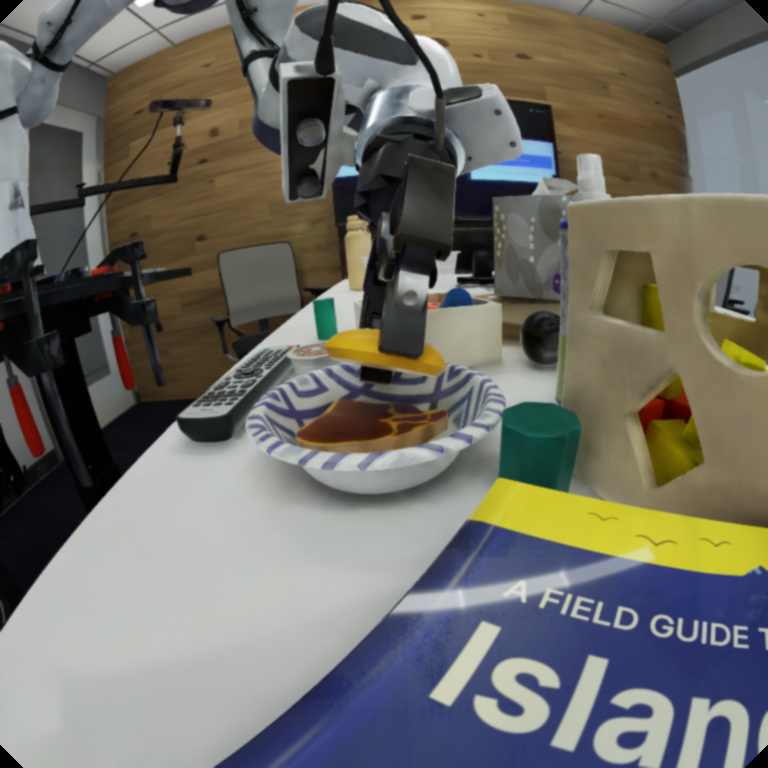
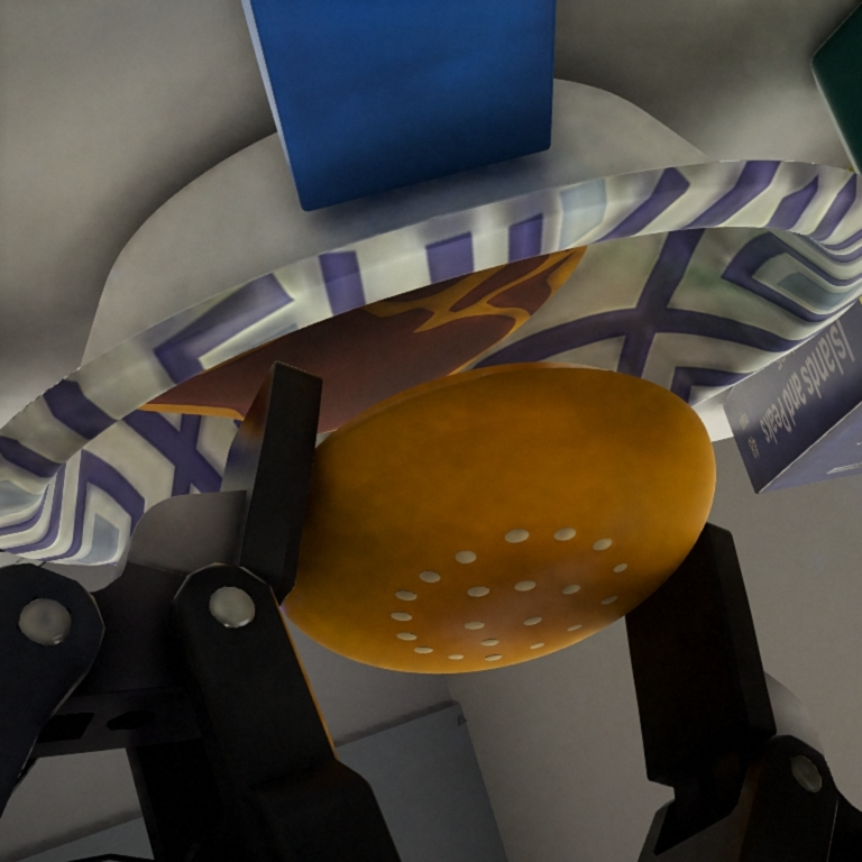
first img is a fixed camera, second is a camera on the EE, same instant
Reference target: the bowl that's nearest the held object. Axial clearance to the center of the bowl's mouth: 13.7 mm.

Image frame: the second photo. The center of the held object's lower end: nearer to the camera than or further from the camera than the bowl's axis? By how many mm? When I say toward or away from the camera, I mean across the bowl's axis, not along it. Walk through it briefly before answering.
The second photo: leading end at (481, 498), bowl at (448, 432)
The first photo: leading end at (383, 368), bowl at (373, 393)
Let g be the gap along the axis, d the offset away from the second photo's camera, and s the offset to the right in the second photo
s ≈ 1.9 mm
In the second photo it looks 11.5 mm out along the axis: 0.97 g + 0.23 d = 11.5
In the first photo it looks 6.9 mm across the axis (right is positive): -0.72 d + 0.7 s = 6.9
Solving: g = 13.7 mm, d = -7.7 mm
So: 7.7 mm nearer
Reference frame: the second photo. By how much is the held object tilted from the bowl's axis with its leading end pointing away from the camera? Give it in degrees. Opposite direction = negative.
25
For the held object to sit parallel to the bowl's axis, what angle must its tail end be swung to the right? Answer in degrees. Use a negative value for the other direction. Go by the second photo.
2
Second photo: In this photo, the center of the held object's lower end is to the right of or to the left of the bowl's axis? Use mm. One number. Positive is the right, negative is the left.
1.9
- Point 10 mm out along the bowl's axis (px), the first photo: (372, 377)
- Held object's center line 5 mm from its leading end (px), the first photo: (384, 359)
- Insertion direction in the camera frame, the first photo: [0.08, 0.93, 0.35]
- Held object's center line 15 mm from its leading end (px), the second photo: (504, 578)
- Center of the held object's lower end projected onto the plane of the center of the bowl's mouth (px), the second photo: (455, 418)
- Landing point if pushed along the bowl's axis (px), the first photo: (385, 390)
